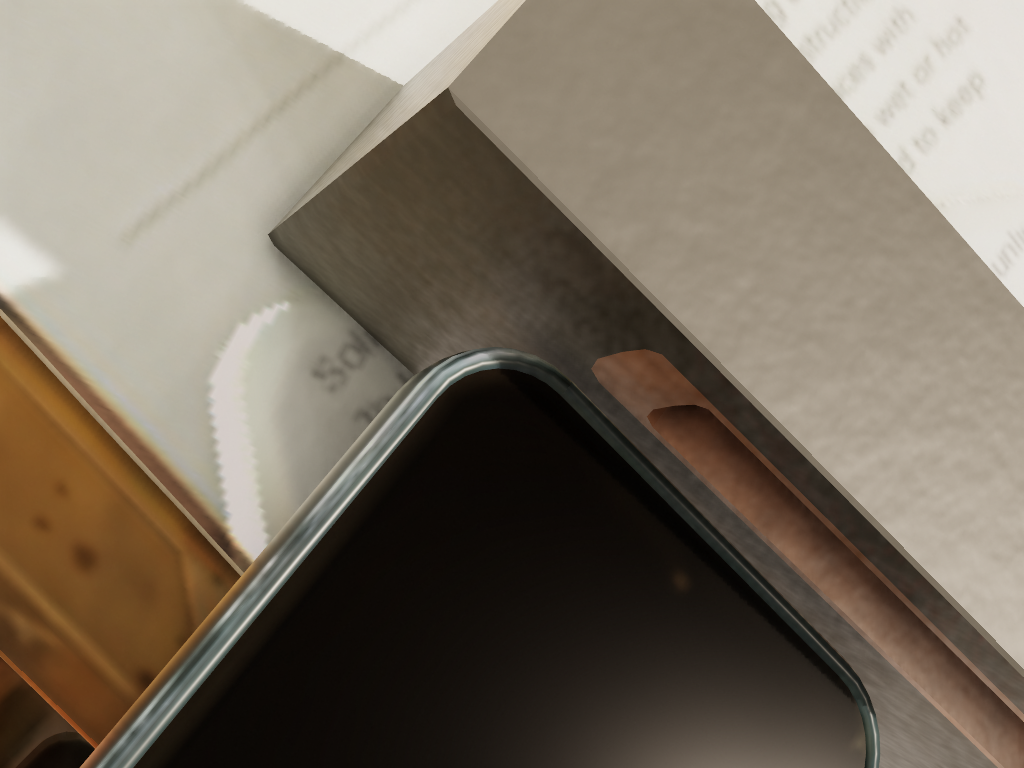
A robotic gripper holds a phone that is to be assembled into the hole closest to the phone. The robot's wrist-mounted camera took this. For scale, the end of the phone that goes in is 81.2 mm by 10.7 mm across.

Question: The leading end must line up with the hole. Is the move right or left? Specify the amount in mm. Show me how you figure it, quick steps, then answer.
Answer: Leading end at x=696, y=524, hole at x=896, y=631
Gap along the axis ≈ 3.0 mm
Pushed straight in, it lands at x=709, y=506
Its miss has a component of 225.4 px left
Scale that way ≈ 8.24 px/mm
Offset = 225.4 / 8.24 = 27.4 mm
Final answer: right, 27.4 mm
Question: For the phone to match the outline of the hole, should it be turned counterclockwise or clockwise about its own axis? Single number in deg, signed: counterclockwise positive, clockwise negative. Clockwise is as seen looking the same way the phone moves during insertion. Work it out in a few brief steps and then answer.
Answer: Across its leading end, its midline runs from x=521, y=348 to x=854, y=684
Matched to the hole, that would run from x=522, y=348 to x=853, y=684
So it's rolled about 0°
Final answer: 0
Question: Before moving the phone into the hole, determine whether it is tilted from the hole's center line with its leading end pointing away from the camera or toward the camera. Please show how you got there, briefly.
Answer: Leading end at x=696, y=524
30 mm back along its center line: x=567, y=719
If it were straight, that would be at x=563, y=722
The difference has a component of 3.7 px toward the camera
At about 1.46 px/mm, that's 3.7 / 1.46 = 2.5 mm
Its back end leans asin(2.5 / 30) = 5° that way, so its leading end points away from the camera
Final answer: away
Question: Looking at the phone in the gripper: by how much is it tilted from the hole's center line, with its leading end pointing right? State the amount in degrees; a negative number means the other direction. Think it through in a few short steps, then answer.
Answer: Leading end at x=696, y=524
30 mm back along its center line: x=567, y=719
If it were straight, that would be at x=563, y=722
The difference has a component of 4.2 px right
At about 8.57 px/mm, that's 4.2 / 8.57 = 0.5 mm
Its back end leans asin(0.5 / 30) = 1° that way, so its leading end points left
Final answer: -1
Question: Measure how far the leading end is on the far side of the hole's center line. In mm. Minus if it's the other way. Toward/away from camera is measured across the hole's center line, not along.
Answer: -2.1
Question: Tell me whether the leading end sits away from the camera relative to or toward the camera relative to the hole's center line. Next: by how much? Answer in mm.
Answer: toward, 2.1 mm
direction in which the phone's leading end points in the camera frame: [0.57, -0.72, 0.41]
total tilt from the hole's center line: 5°
